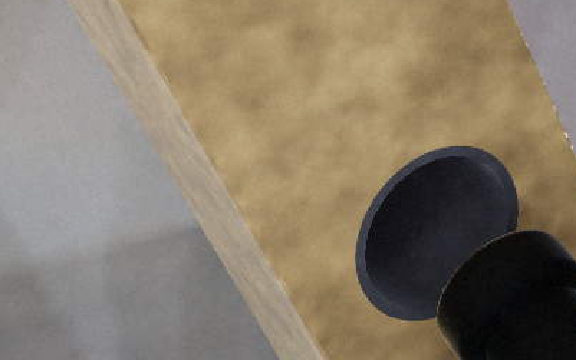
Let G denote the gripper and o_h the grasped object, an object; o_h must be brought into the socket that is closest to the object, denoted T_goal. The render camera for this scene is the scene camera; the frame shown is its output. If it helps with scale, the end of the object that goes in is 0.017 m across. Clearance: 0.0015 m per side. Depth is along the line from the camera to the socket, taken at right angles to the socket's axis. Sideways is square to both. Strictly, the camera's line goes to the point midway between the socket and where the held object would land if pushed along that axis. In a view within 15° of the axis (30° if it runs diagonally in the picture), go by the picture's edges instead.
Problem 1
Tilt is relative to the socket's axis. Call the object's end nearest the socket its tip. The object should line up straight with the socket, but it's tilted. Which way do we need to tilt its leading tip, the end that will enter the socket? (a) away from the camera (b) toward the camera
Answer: a
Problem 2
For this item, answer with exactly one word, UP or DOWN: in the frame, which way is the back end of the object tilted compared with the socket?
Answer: DOWN
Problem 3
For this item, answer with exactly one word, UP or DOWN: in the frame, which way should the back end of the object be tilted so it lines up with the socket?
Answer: UP
